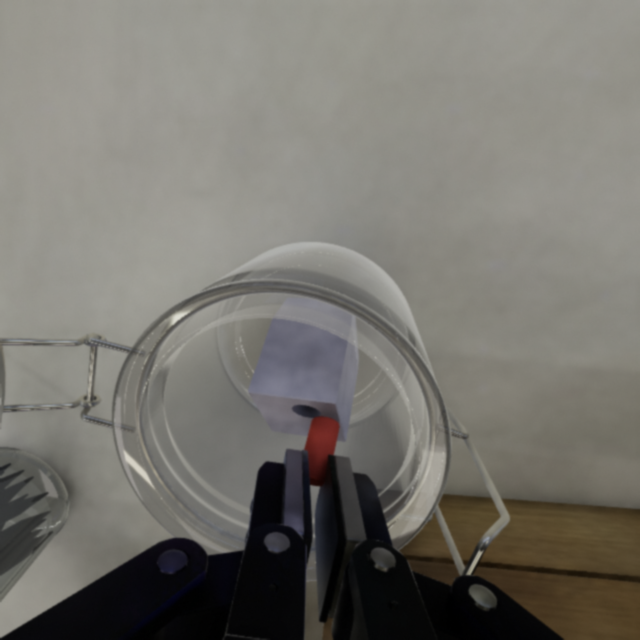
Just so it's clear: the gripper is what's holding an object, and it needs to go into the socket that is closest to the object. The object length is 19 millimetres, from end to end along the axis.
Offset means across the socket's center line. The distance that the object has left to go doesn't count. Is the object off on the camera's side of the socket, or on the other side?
the camera's side

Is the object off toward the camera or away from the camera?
toward the camera

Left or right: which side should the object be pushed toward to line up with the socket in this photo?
left

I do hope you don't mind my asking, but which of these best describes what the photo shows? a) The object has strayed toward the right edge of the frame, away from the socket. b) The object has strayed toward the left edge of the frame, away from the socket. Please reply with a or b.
a

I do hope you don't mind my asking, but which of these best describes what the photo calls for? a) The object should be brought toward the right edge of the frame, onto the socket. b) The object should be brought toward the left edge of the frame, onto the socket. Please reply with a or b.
b
